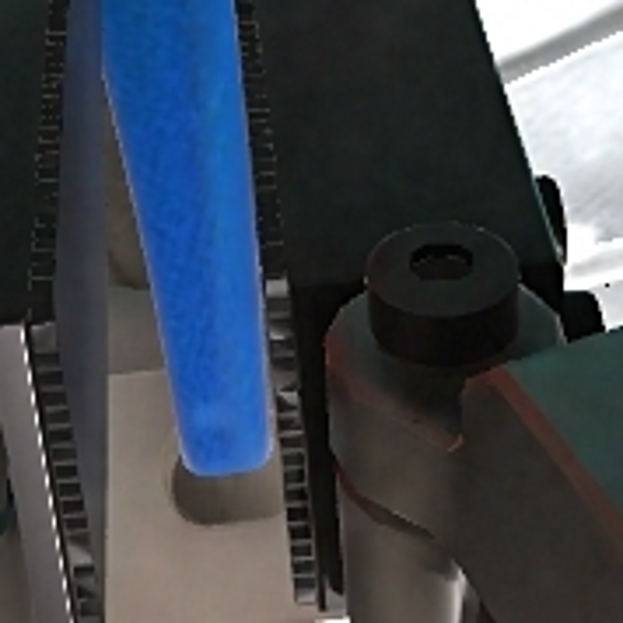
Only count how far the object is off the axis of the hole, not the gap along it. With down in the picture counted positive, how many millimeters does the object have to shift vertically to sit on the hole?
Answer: -0.7 mm

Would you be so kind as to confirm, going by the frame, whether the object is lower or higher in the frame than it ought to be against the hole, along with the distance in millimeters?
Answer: Lower, 0.7 mm

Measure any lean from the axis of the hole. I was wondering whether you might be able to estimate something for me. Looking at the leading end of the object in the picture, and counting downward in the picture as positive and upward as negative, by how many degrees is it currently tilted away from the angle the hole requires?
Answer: +26°

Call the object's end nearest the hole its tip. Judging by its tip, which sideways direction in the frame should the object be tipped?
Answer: Left
